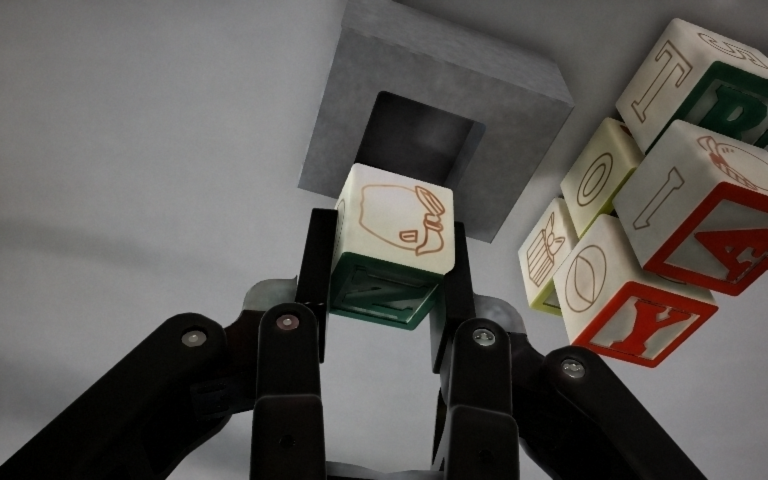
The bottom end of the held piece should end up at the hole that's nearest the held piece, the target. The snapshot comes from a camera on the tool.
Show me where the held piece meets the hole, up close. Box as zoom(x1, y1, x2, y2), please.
zoom(270, 0, 640, 370)
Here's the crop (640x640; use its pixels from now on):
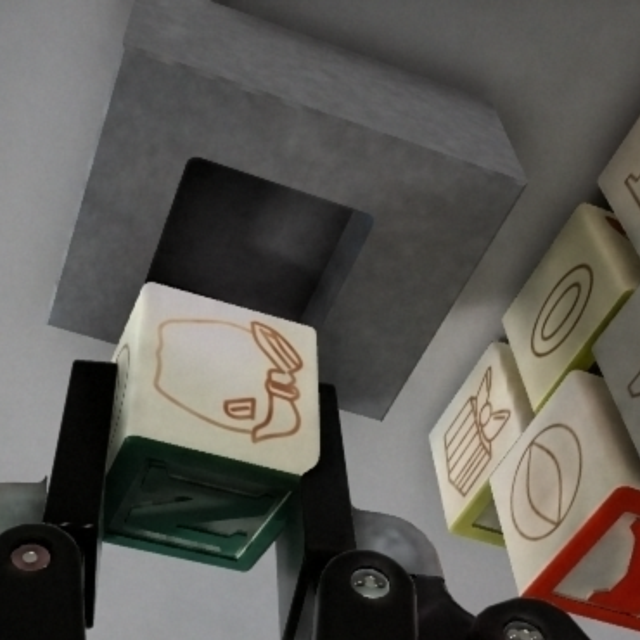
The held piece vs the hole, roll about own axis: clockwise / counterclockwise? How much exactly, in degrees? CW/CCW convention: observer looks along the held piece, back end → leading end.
1.4° clockwise
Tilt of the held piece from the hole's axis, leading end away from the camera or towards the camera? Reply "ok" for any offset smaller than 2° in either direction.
Towards
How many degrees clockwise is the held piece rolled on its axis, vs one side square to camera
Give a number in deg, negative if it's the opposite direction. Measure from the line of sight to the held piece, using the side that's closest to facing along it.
17.1
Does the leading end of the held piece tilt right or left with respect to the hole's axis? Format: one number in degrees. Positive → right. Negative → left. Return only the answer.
0.2
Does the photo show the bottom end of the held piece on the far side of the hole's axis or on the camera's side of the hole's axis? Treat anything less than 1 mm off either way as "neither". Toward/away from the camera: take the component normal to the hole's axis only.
Far side
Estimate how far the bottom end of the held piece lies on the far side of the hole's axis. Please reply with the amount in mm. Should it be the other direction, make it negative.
13.4
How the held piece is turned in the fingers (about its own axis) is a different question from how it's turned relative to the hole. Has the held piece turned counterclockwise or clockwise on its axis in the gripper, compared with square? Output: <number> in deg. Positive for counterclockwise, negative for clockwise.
-13.5
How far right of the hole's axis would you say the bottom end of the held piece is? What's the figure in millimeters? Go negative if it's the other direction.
-7.2
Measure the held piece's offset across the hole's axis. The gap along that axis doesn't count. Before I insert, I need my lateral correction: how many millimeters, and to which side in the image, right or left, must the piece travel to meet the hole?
7.2 mm, right
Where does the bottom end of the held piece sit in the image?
(203,358)
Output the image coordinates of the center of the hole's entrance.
(249,268)
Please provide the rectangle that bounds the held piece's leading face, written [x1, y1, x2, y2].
[97, 276, 319, 427]
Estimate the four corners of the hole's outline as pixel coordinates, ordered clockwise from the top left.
(189,154), (378,216), (301,366), (132,316)
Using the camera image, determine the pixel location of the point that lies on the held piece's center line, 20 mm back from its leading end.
(197,455)
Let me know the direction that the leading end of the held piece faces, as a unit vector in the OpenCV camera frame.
[0.05, -0.80, 0.60]
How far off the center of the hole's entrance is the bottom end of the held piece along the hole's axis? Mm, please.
7.5 mm
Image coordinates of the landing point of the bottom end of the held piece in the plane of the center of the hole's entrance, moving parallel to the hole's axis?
(204,332)
